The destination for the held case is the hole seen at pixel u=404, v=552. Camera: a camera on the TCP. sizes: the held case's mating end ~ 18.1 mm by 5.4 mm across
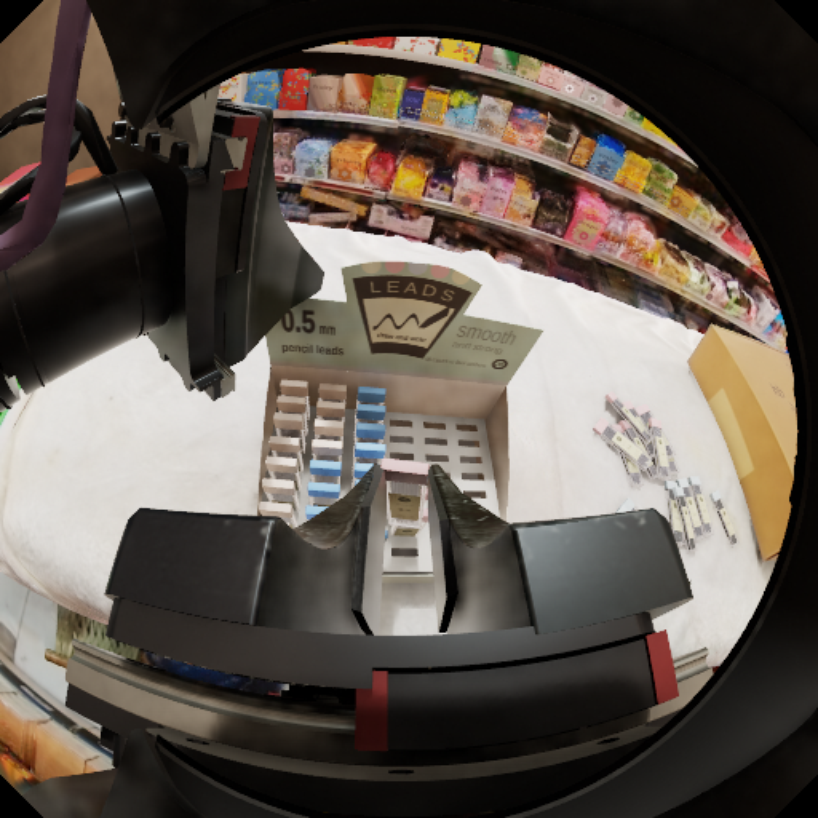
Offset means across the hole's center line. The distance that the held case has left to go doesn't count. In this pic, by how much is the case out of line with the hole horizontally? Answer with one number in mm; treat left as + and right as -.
+6 mm

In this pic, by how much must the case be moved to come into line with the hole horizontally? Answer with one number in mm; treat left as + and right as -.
-6 mm

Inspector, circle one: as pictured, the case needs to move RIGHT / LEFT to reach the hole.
Right

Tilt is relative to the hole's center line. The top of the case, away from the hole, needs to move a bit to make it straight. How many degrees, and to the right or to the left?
10° to the right

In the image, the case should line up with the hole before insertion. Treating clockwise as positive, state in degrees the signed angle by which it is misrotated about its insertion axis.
+9°

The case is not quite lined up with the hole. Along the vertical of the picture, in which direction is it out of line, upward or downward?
Upward

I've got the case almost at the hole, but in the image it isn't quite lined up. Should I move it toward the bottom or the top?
bottom

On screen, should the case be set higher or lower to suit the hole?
lower

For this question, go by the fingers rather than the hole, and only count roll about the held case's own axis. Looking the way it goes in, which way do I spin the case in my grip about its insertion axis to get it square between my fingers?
Counterclockwise

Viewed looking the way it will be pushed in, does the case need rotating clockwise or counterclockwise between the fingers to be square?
counterclockwise

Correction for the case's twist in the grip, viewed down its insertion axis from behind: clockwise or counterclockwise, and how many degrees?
Counterclockwise 8°
